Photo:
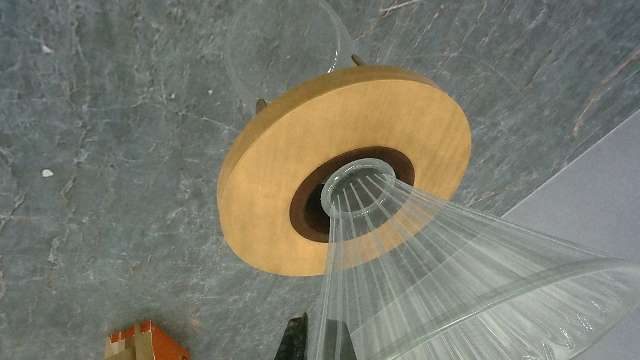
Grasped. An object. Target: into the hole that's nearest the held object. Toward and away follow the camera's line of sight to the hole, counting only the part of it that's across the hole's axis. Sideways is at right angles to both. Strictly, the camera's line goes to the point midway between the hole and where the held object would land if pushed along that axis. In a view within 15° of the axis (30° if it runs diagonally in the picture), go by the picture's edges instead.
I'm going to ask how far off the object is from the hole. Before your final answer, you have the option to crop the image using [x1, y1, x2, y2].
[190, 10, 540, 360]
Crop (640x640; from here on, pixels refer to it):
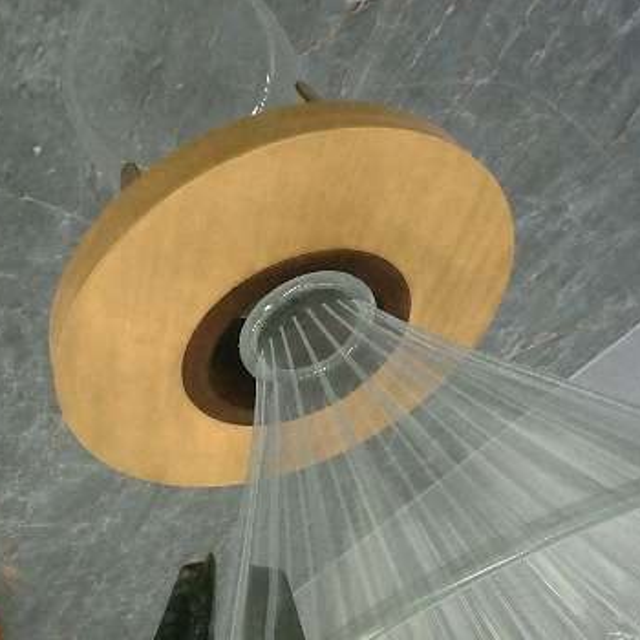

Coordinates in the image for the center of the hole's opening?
(300, 348)

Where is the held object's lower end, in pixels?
(306, 327)

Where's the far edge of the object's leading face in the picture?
(327, 367)

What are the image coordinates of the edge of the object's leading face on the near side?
(281, 281)

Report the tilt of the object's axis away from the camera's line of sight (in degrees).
48°

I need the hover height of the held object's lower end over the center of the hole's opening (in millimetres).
5.0 mm

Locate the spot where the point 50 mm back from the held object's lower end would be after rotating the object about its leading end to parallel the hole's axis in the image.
(414, 518)

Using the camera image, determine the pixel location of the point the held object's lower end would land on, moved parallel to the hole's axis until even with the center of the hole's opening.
(298, 313)

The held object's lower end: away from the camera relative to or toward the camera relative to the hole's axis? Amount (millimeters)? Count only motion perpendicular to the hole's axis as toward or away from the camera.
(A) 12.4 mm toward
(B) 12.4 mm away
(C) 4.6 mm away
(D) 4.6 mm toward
A

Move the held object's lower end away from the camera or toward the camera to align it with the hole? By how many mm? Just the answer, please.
Away, 12.4 mm

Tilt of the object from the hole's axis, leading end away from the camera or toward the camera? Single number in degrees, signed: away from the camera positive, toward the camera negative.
3

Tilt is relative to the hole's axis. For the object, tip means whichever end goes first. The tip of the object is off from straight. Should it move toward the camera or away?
toward
